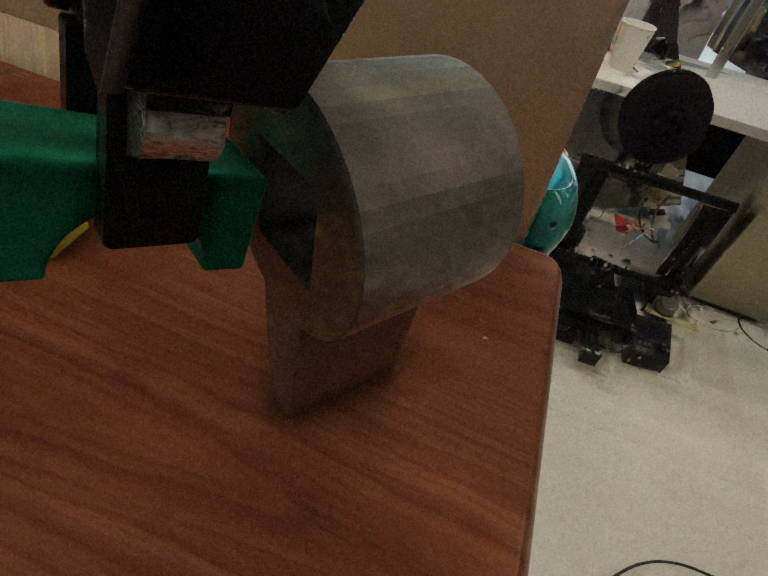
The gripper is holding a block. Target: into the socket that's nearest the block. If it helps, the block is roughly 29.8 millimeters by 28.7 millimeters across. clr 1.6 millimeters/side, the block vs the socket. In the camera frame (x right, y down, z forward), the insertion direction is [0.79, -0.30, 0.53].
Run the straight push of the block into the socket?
No. Tilt the block's rear end 13° toward the bottom of the picture and 10° to the far side, pivoting on its leading end. Move the block 0.7 cm toward the bottom of the picture and 1.9 cm to the near side. Then push it straight in.

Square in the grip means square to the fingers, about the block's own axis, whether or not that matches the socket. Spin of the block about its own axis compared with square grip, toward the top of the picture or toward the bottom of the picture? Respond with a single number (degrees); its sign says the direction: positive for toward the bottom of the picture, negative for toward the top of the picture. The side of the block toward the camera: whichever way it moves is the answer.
-1

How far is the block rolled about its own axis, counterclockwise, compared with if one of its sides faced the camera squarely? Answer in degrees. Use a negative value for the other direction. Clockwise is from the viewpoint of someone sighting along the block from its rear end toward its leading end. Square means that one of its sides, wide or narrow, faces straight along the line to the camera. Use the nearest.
-29

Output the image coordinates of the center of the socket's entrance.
(284, 214)

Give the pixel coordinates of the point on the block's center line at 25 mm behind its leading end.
(145, 196)

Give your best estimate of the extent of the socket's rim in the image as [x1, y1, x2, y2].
[258, 131, 318, 293]

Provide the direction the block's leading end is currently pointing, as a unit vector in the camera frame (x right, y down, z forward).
[0.71, -0.08, 0.70]

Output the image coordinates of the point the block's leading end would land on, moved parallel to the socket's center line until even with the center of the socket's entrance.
(254, 197)
